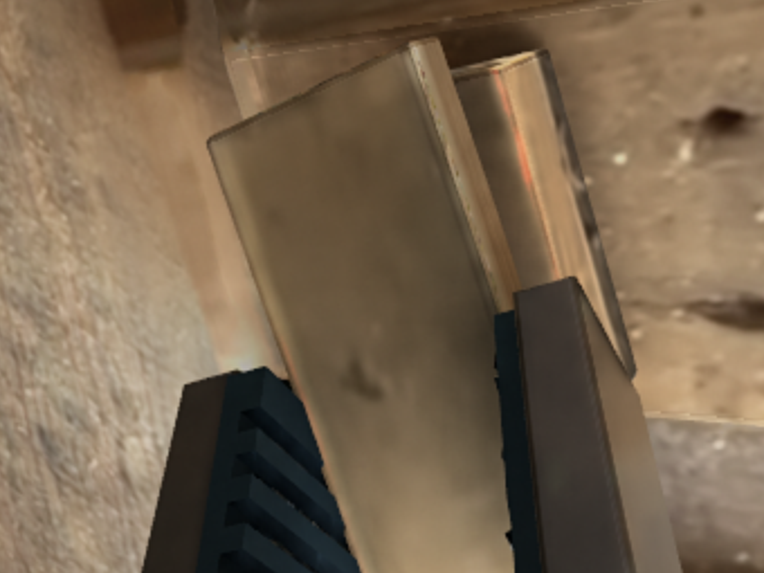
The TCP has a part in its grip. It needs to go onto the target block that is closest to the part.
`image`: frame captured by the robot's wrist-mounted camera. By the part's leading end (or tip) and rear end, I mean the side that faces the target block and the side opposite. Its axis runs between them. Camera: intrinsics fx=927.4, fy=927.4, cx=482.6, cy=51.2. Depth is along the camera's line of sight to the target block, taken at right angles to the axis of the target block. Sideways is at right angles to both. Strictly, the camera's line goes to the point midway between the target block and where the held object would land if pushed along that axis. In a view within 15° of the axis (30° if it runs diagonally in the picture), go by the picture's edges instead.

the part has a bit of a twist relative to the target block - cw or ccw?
ccw

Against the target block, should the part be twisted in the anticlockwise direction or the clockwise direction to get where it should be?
clockwise

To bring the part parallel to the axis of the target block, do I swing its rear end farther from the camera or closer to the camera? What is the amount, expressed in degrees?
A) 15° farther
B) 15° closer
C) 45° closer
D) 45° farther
A

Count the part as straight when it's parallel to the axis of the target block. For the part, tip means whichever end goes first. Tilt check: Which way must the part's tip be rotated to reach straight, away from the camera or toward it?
The tip must be rotated 15° toward the camera.
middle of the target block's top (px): (460, 262)
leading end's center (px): (420, 302)
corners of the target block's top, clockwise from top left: (326, 102), (501, 60), (605, 435), (424, 441)
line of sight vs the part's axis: 24°
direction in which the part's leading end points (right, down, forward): [0.17, -0.07, 0.98]
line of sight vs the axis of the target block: 35°
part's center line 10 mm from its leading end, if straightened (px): (371, 343)
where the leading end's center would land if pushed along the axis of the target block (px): (464, 265)
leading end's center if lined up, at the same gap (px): (416, 299)
